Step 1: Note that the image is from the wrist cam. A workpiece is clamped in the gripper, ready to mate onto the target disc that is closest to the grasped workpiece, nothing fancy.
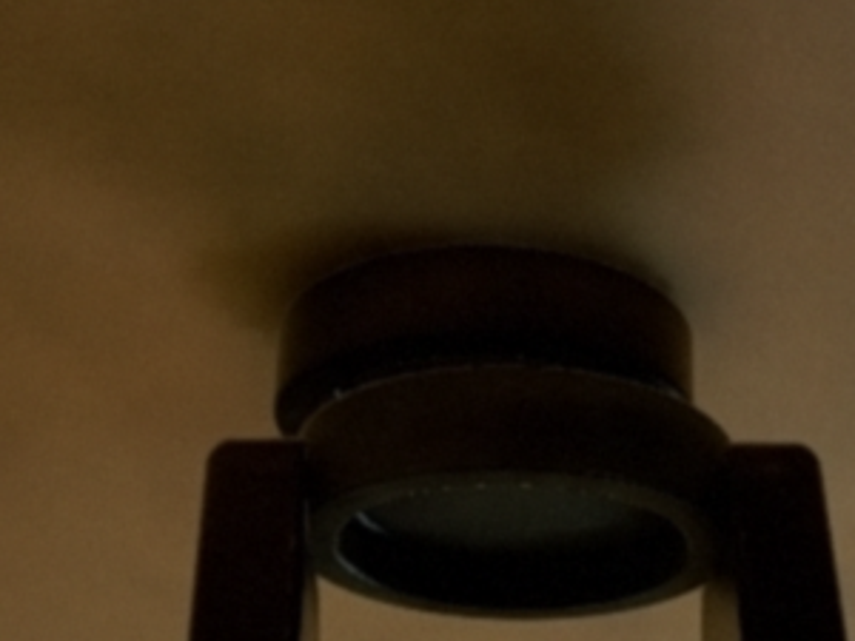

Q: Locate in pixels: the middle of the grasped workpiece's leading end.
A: [516, 454]
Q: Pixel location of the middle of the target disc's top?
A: [484, 428]
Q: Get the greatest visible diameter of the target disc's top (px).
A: 420 px
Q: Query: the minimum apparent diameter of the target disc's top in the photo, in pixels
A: 169 px
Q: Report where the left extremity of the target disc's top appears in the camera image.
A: [271, 425]
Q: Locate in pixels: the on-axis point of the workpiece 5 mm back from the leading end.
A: [514, 519]
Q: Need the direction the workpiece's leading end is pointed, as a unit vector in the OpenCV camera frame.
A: [0.00, -0.91, 0.41]
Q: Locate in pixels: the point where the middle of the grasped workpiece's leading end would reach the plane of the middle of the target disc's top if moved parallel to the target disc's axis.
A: [517, 393]
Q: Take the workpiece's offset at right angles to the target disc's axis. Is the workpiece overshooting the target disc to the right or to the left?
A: right
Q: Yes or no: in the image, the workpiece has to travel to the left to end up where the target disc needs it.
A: Yes
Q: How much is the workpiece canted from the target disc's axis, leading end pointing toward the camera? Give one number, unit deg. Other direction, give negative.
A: +1
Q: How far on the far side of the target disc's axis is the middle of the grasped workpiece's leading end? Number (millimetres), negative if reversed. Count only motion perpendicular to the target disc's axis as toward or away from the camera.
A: -6.3
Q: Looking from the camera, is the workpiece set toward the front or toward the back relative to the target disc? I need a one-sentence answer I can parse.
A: It is set toward the front.
